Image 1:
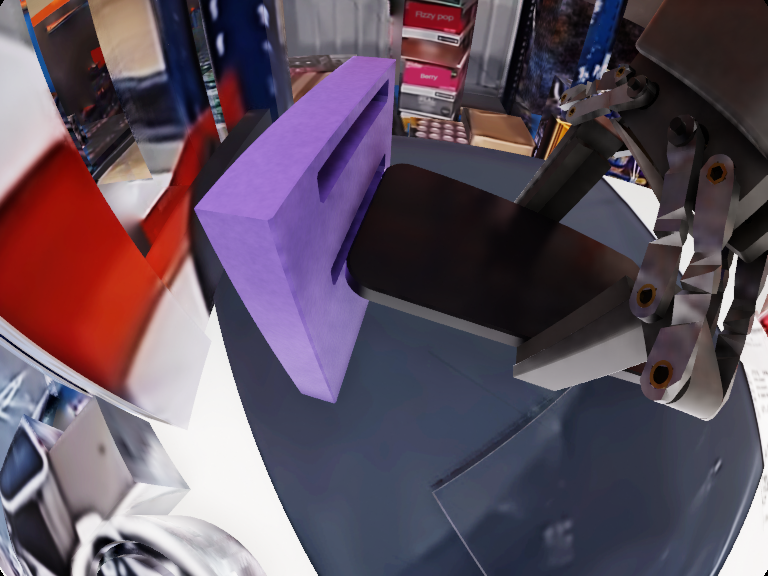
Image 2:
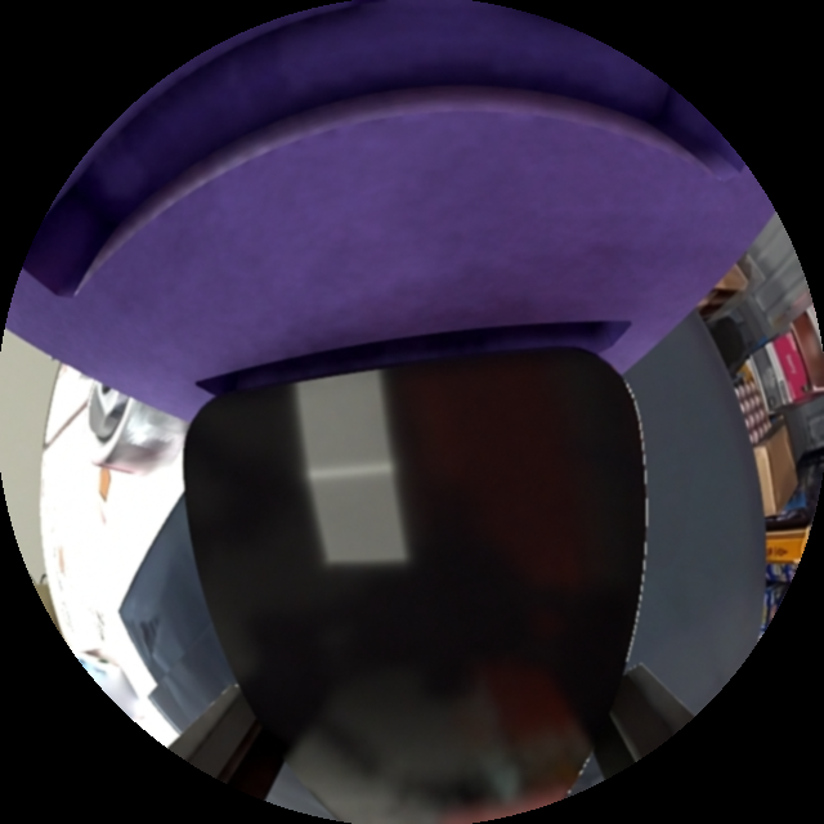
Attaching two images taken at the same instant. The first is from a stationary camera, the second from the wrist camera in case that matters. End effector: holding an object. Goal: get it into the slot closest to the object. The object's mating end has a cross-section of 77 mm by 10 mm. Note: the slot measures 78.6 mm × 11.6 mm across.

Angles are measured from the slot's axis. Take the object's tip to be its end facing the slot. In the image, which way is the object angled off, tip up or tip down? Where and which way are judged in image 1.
Tip up
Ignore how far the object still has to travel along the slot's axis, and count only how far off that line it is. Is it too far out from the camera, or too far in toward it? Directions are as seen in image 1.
Too far in toward the camera, 3.1 mm.
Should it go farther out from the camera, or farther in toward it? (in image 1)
Farther out from the camera, 3.1 mm.
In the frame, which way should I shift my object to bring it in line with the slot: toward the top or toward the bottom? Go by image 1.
top
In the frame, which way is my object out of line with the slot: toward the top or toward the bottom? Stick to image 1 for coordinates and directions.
bottom
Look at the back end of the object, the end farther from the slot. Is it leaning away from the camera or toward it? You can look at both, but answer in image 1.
Away
